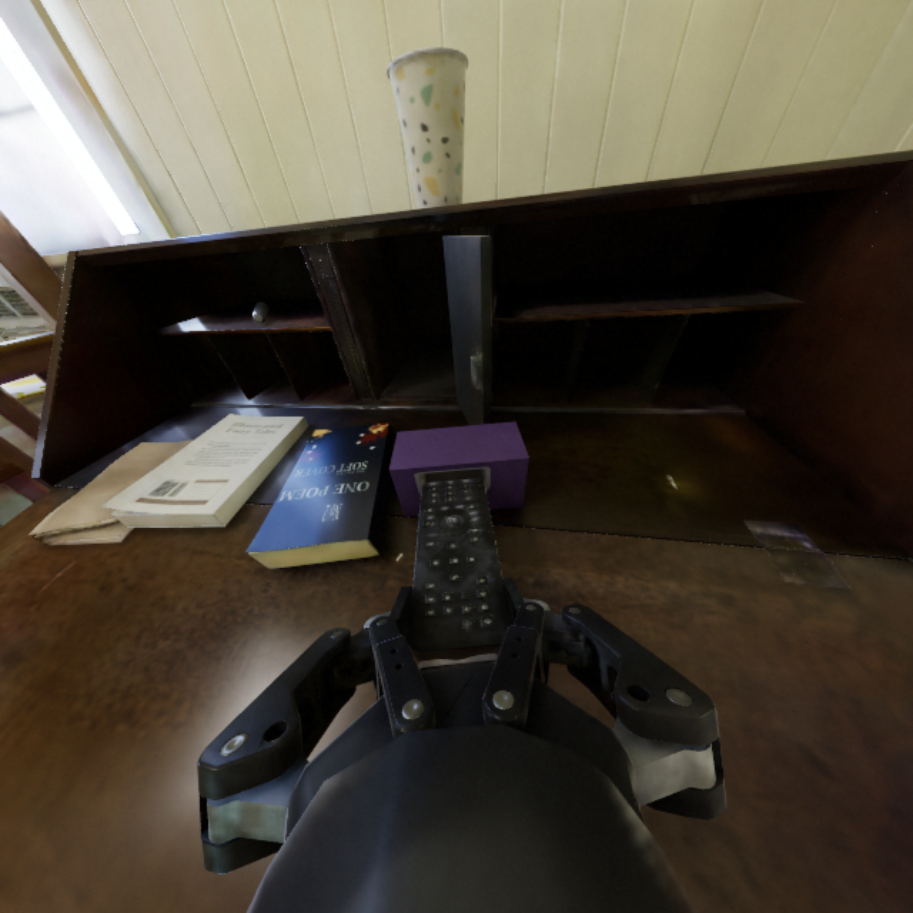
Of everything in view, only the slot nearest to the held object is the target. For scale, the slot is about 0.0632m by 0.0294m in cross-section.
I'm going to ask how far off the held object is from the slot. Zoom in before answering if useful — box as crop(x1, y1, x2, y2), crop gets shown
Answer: crop(310, 450, 580, 720)
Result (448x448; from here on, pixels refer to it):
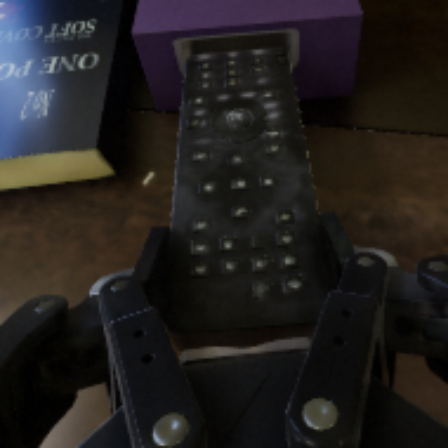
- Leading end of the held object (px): x=237, y=64
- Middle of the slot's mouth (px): x=237, y=54
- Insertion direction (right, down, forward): [-0.04, -0.65, 0.76]
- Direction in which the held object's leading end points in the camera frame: [-0.04, -0.59, 0.80]
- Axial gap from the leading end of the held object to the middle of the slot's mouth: 6.0 mm
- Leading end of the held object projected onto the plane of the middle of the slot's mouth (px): x=237, y=57
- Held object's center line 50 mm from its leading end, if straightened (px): x=240, y=138
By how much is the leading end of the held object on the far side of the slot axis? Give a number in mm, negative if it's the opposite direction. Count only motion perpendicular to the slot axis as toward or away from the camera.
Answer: 2.5
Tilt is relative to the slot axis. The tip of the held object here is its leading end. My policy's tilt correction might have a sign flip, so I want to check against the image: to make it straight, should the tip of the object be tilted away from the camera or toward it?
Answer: The tip should be tilted toward the camera.
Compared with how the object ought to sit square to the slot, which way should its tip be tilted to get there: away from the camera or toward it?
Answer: Toward it
